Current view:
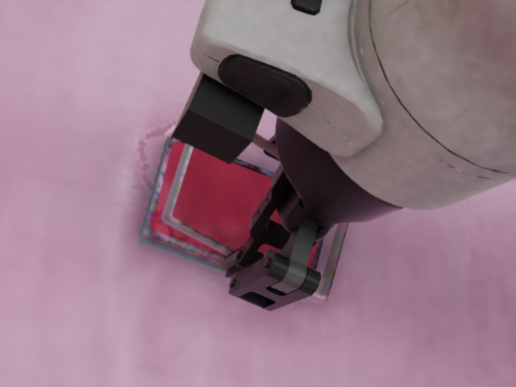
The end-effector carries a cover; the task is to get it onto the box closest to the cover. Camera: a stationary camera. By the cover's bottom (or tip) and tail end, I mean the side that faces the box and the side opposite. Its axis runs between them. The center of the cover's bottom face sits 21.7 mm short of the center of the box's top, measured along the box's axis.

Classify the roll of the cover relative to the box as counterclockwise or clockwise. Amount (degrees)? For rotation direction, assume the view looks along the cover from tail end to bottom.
3° clockwise

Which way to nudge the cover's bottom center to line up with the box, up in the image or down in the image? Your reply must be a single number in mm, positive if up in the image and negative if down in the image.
2

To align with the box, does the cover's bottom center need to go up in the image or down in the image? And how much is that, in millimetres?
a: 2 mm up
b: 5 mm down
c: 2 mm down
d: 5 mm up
a

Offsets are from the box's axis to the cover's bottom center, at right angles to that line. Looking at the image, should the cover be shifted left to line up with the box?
Yes

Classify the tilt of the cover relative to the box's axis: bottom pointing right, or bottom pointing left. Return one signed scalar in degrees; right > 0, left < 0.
-15

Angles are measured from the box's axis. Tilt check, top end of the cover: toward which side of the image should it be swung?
Left

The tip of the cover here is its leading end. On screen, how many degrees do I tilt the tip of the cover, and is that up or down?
5°, down
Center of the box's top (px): (241, 213)
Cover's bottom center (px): (259, 207)
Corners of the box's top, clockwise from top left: (173, 132), (334, 195), (311, 295), (134, 233)
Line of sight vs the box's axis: 23°
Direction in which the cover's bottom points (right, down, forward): [-0.53, 0.19, 0.83]
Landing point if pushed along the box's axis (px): (250, 216)
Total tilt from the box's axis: 16°
